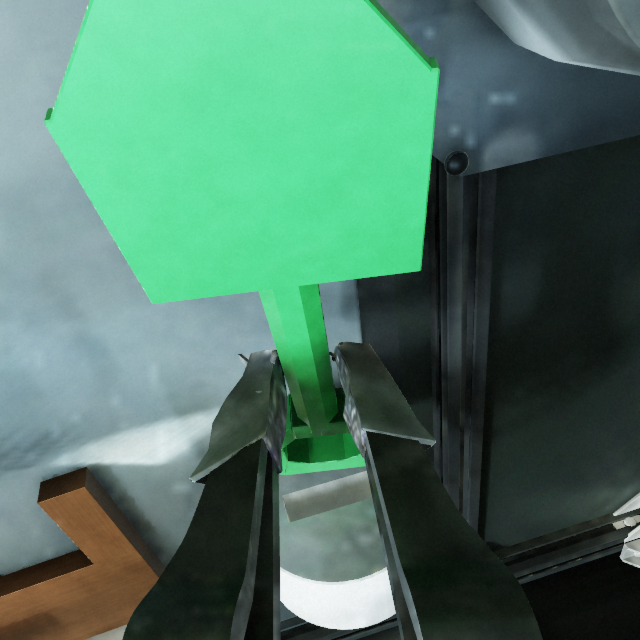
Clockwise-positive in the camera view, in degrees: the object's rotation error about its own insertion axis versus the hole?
11°

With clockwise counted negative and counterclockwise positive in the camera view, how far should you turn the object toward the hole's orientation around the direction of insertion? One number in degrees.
+11°

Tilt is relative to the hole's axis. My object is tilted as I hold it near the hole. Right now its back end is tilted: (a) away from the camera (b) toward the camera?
b

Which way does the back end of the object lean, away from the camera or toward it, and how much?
Toward the camera, 19 degrees.

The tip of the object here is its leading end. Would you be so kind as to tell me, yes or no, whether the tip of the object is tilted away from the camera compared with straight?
Yes

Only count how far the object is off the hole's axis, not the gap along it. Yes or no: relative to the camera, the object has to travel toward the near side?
No

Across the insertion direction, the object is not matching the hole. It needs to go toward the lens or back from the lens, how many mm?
Back from the lens, 1.8 mm.
